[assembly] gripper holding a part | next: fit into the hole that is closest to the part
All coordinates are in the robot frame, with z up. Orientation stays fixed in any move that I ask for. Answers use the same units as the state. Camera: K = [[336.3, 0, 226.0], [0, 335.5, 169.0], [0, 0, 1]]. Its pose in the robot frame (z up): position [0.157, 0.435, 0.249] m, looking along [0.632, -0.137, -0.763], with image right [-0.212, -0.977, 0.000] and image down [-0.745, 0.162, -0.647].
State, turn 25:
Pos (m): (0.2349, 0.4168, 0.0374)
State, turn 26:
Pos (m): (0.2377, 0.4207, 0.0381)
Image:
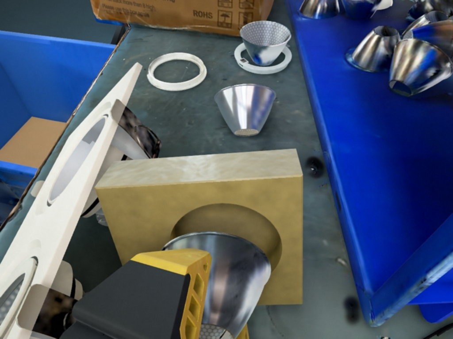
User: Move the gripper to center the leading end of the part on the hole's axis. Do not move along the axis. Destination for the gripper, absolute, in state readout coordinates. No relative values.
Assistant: (0.2388, 0.4132, 0.0467)

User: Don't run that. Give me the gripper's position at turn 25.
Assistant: (0.2349, 0.4168, 0.0374)

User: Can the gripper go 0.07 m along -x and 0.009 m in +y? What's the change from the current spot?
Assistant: (-0.0700, 0.0090, 0.0000)
